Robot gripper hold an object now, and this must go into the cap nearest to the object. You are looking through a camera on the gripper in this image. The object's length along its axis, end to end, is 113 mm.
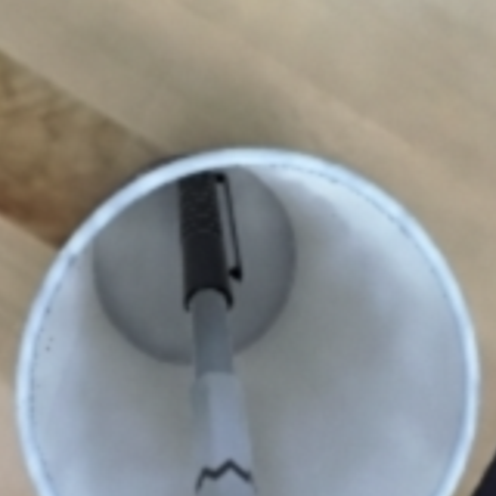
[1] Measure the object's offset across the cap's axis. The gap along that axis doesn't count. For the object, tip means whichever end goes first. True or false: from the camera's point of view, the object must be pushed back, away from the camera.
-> True
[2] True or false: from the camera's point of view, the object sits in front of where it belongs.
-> True
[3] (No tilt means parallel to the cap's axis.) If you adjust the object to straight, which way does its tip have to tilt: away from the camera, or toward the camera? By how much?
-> Toward the camera, 7 degrees
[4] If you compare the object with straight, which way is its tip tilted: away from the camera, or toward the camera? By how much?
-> Away from the camera, 7 degrees
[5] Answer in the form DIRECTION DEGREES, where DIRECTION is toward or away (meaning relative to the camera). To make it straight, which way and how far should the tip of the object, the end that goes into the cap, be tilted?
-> toward 7
